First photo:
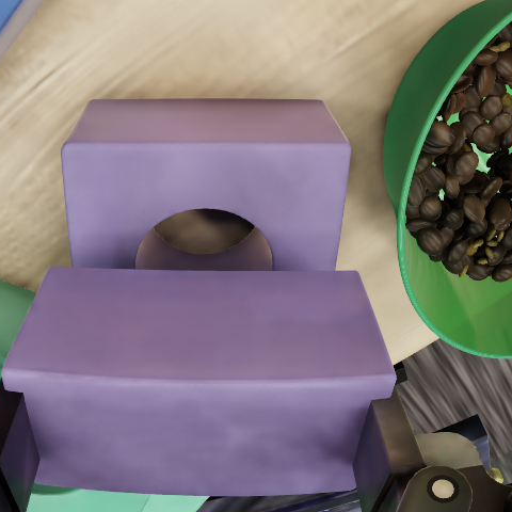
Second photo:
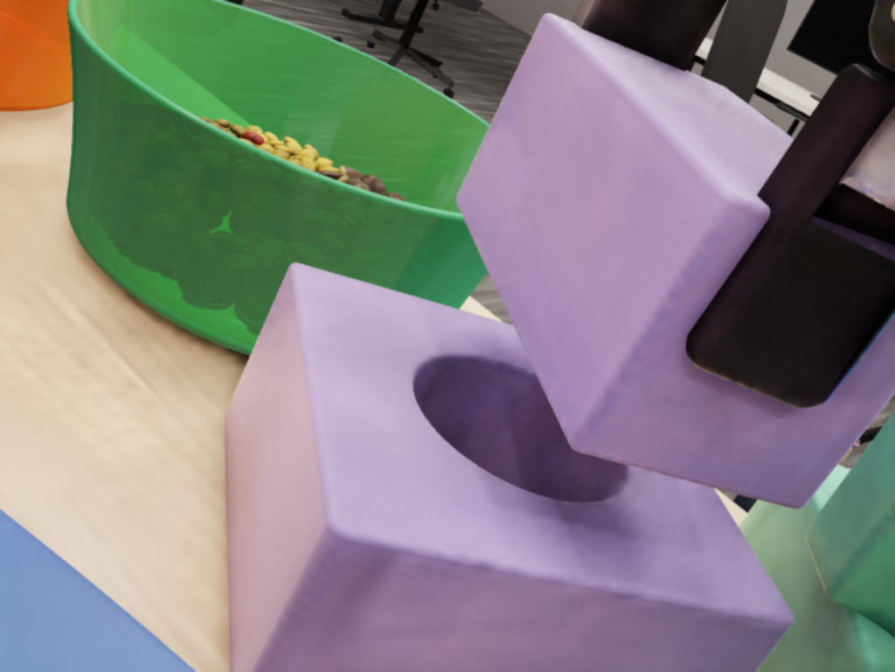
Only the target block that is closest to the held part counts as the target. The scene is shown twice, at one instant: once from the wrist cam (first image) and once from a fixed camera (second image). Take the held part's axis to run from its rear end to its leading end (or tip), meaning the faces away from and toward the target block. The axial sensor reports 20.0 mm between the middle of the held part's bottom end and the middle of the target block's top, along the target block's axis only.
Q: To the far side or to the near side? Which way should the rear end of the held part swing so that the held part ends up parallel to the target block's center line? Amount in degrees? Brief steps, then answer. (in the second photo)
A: Leading end at [603, 334]
30 mm back along its center line: [697, 171]
If it were straight, that would be at [696, 170]
The difference has a component of 0.4 px to the near side
At about 1.21 px/mm, that's 0.4 / 1.21 = 0.3 mm
Its rear end leans asin(0.3 / 30) = 1° that way, so its leading end points to the far side
So: 1° to the far side
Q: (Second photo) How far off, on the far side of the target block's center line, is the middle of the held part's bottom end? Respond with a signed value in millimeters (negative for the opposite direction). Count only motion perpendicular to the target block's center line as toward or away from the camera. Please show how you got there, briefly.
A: The second photo: leading end at [603, 334], target block at [520, 421]
The first photo: leading end at [201, 330], target block at [204, 270]
Let g be the gap along the axis, d the offset away from the second photo's camera, and s the offset to the right in the second photo
s ≈ 5.0 mm
In the second photo it looks 18.9 mm out along the axis: 0.9 g + 0.45 d - 0.01 s = 18.9
In the first photo it looks -0.8 mm across the axis (right is positive): 0.85 d - 0.53 s = -0.8
Solving: g = 20.0 mm, d = 2.2 mm
So: 2.2
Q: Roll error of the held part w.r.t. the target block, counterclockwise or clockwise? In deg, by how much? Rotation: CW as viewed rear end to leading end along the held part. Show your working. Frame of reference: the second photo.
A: Across its leading end, its midline runs from [498, 302] to [699, 364]
Matched to the target block, that would run from [498, 301] to [700, 364]
So it's rolled about 0°
So: 0°
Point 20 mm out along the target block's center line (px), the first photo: [204, 314]
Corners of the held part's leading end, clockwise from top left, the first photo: [46, 263], [359, 267], [336, 380], [64, 375]
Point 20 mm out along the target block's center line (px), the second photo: [574, 323]
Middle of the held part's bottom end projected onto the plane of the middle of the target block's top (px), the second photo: [549, 431]
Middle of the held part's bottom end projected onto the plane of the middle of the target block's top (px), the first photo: [201, 285]
